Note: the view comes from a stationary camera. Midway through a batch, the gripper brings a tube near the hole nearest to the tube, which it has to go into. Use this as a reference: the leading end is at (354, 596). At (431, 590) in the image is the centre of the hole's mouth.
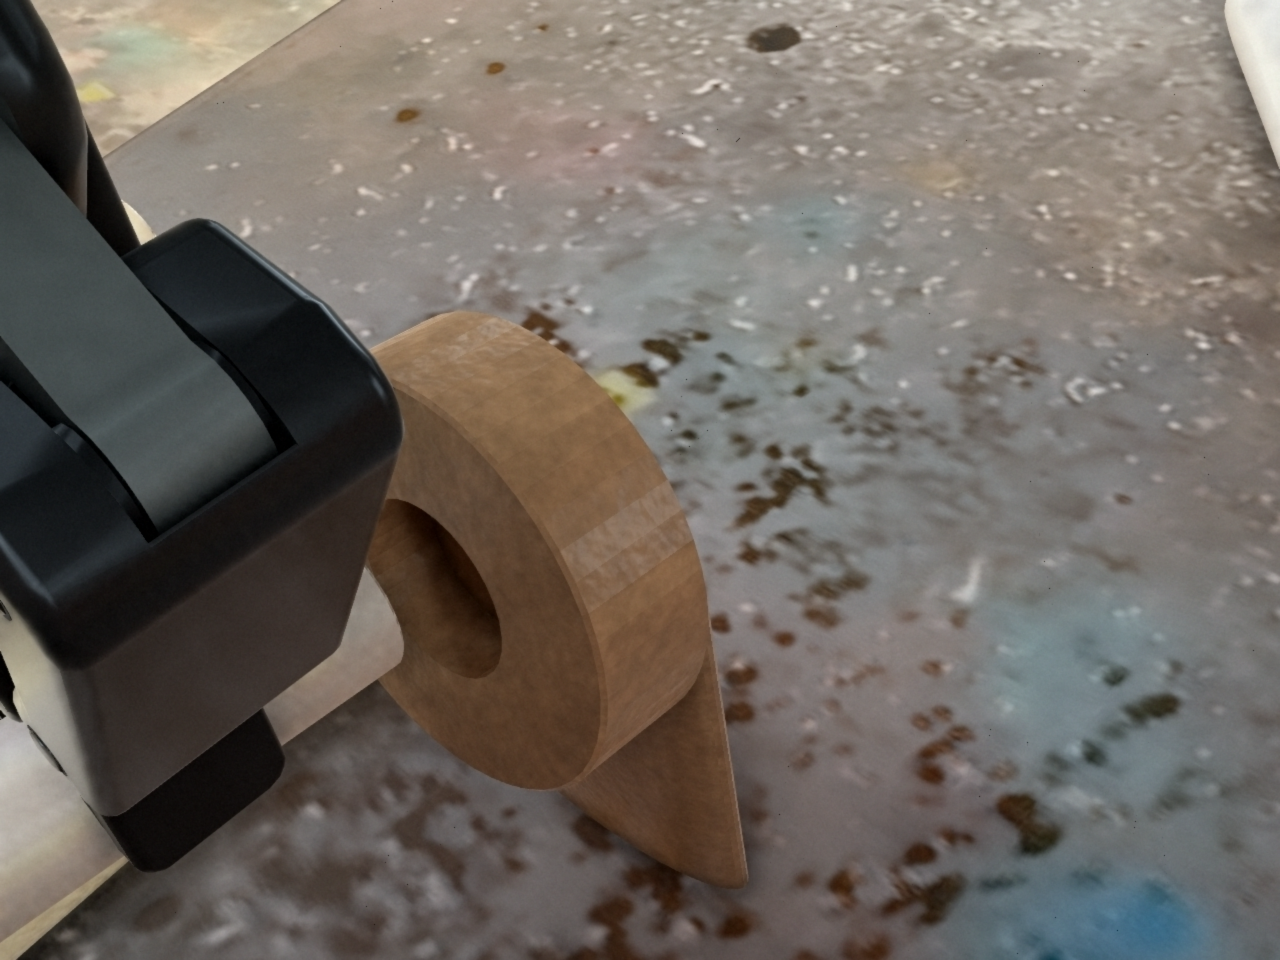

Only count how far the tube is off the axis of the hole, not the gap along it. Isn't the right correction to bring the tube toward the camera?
Yes

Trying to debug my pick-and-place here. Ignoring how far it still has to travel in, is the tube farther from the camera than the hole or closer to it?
Farther

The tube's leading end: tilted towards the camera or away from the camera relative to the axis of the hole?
Towards

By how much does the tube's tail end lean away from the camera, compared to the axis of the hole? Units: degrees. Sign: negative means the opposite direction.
+5

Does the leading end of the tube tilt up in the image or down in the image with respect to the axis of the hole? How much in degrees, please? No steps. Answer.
1° up

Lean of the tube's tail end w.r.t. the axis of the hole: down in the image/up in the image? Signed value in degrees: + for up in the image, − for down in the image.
-1
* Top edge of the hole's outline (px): (375, 503)
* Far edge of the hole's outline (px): (392, 613)
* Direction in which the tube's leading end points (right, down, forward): [0.71, -0.49, 0.50]
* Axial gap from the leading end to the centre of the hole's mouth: 4 mm
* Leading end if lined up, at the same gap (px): (407, 605)
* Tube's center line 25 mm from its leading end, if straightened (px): (200, 692)
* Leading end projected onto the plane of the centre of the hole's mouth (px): (378, 581)
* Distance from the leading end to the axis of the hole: 13 mm
